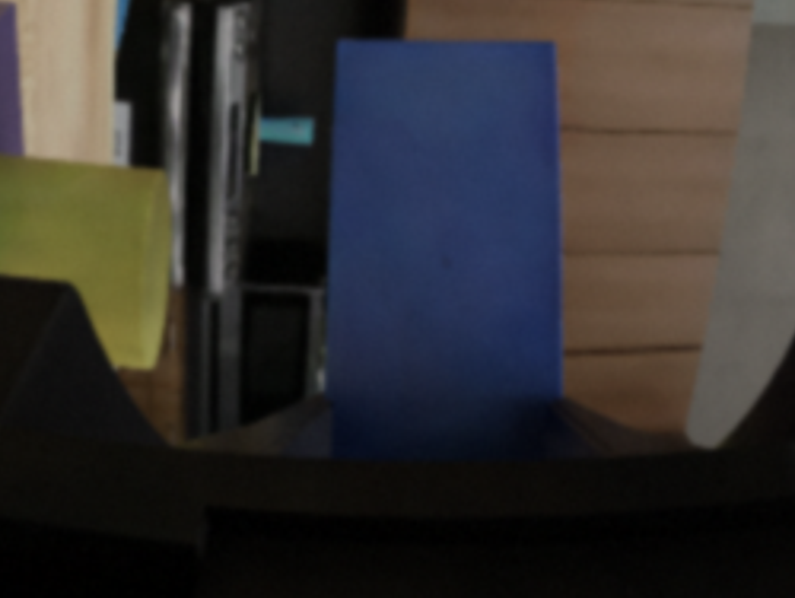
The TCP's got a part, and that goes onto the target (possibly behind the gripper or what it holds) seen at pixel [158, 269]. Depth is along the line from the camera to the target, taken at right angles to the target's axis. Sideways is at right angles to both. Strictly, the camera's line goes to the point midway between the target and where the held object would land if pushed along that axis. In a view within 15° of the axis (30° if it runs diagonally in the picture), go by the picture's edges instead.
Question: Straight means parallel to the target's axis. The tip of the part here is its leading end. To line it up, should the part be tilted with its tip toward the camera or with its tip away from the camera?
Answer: Tilt it 8° with its tip toward the camera.

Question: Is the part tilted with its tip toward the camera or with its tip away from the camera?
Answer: It's tilted 8° with its tip away from the camera.

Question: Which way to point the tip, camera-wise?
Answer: Toward the camera.
